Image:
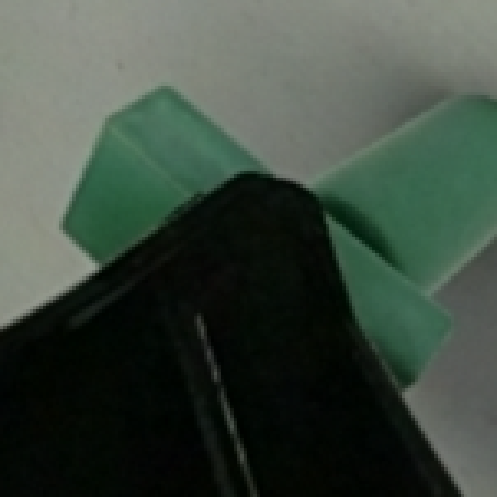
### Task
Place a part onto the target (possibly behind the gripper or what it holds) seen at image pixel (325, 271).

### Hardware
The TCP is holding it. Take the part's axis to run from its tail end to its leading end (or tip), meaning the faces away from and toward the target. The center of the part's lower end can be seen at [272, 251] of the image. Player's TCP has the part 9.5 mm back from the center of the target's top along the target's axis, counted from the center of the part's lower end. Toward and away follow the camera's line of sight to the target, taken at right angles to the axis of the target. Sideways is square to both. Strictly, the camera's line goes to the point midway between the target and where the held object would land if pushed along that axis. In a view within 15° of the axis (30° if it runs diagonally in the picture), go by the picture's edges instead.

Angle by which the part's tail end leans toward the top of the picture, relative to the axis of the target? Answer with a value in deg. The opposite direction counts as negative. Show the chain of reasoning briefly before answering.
Leading end at [272, 251]
10 mm back along its center line: [239, 282]
If it were straight, that would be at [233, 274]
The difference has a component of 9.1 px toward the bottom of the picture
At about 6.22 px/mm, that's 9.1 / 6.22 = 1.5 mm
Its tail end leans asin(1.5 / 10) = 9° that way, so its leading end points toward the top of the picture
Final answer: -9
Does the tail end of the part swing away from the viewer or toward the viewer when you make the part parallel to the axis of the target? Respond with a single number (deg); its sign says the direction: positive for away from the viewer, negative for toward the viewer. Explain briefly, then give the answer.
If it were straight, the part would be seen about 46° from end-on
It's seen about 46° from end-on
Its tail end leans 46 - 46 = 0°
Final answer: 0
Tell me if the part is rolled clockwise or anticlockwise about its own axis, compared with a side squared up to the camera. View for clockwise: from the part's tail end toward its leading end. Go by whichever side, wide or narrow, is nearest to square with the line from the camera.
Anticlockwise
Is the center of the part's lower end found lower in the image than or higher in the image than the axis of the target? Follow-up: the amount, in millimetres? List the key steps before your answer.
Leading end at [272, 251], target at [325, 271]
Gap along the axis ≈ 9.5 mm
Pushed straight on, it lands at [305, 230]
Its miss has a component of 45.7 px toward the top of the picture
Scale that way ≈ 5.67 px/mm
Offset = 45.7 / 5.67 = 8.1 mm
Final answer: Higher, 8.1 mm
